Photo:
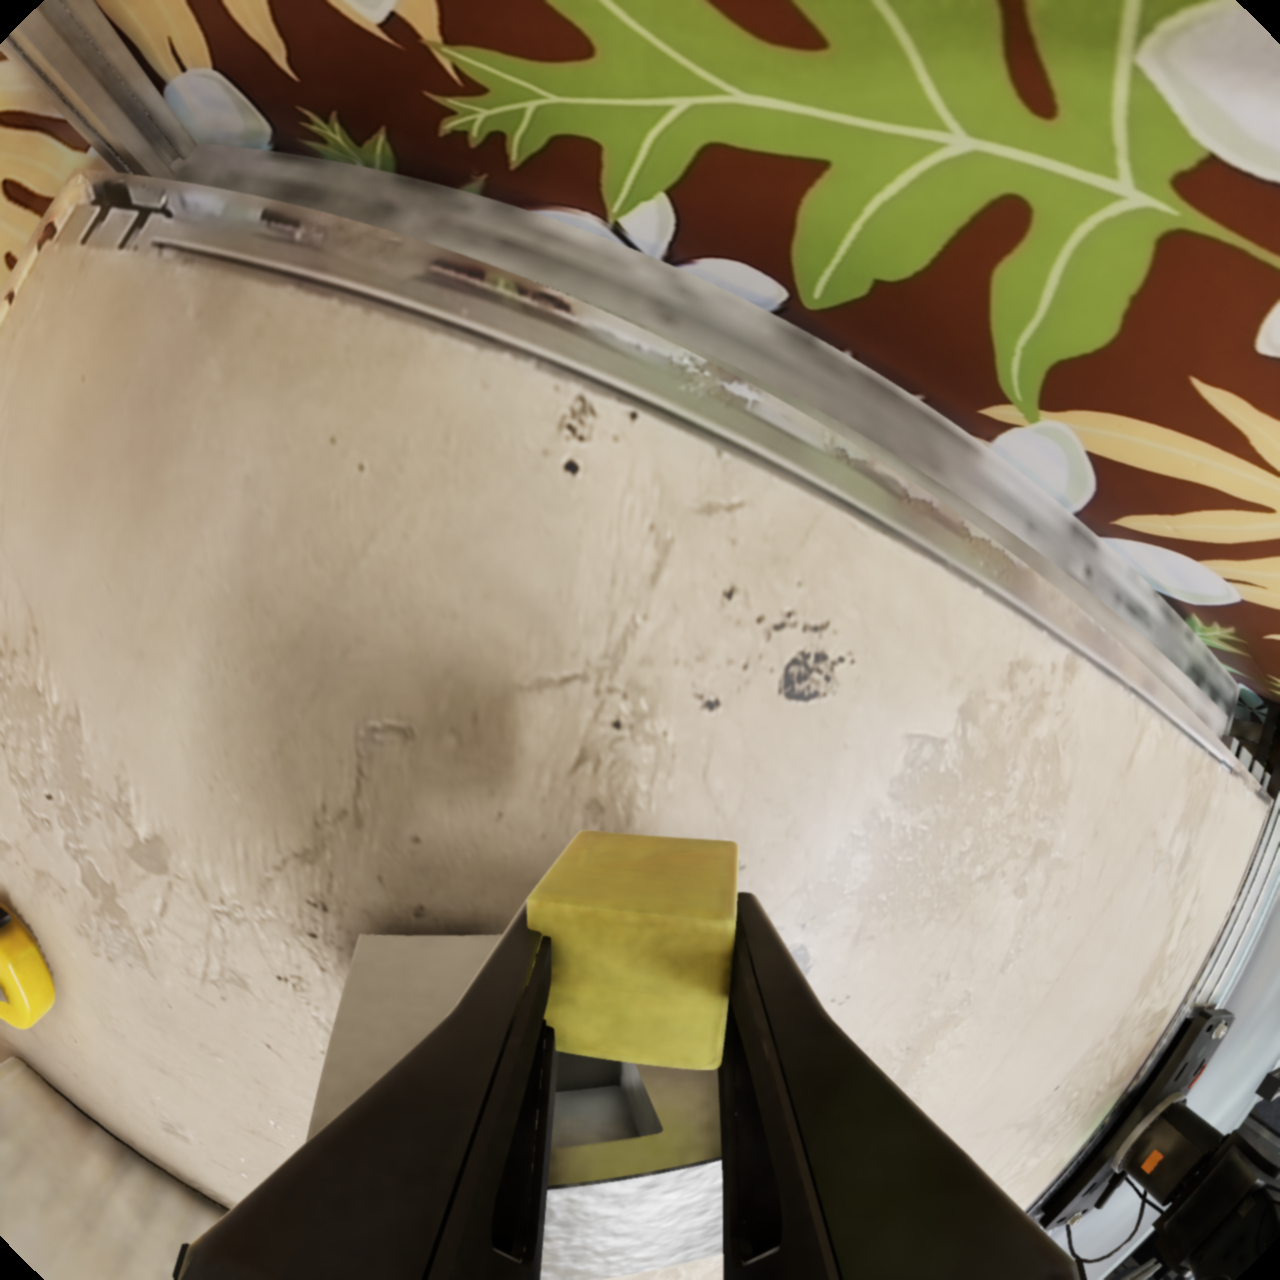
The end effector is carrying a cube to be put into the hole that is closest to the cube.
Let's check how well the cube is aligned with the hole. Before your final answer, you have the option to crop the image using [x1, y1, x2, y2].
[360, 680, 920, 1240]
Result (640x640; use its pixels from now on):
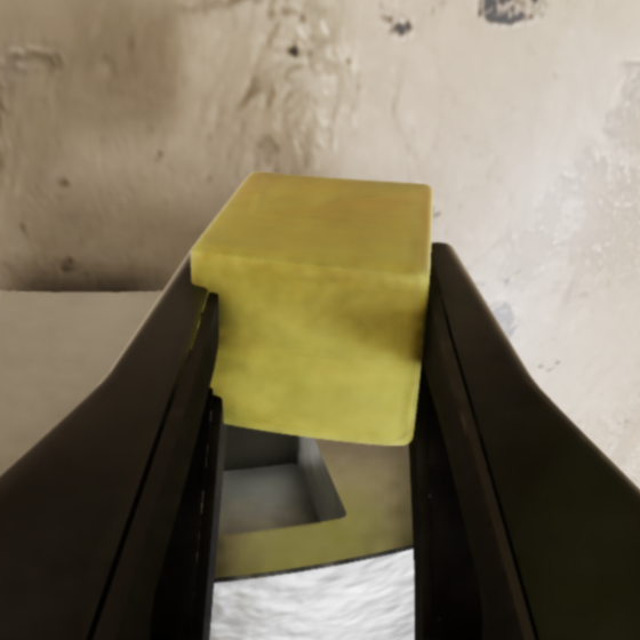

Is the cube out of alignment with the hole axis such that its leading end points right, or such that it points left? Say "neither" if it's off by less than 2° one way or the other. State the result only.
neither

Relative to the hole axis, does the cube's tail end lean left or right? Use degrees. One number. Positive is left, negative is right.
1

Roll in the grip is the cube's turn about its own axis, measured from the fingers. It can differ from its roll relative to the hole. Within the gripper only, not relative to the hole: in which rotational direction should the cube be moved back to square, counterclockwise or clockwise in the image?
Counterclockwise

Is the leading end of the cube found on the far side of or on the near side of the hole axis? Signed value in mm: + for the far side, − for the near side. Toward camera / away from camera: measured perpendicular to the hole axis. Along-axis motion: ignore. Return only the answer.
0.8

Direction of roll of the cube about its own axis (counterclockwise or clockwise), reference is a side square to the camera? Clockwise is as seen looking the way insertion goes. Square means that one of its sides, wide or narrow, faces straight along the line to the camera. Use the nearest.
Clockwise

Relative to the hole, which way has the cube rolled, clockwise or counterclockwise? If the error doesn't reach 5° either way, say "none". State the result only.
Clockwise

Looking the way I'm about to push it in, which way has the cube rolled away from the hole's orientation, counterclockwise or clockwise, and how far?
Clockwise, 25°.

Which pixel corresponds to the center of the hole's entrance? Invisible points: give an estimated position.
[230, 466]

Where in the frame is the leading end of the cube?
[321, 378]

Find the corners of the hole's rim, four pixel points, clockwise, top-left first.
[132, 414], [299, 401], [348, 517], [142, 540]

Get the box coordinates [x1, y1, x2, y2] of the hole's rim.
[132, 401, 348, 540]

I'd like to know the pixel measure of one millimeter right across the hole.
5.9

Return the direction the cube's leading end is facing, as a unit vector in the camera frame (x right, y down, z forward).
[-0.02, 1.00, 0.06]

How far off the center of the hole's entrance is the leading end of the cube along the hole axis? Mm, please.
20.5 mm

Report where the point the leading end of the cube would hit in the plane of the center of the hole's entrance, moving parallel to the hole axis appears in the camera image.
[317, 464]

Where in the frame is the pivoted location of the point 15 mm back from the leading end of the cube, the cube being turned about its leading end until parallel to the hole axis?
[325, 301]
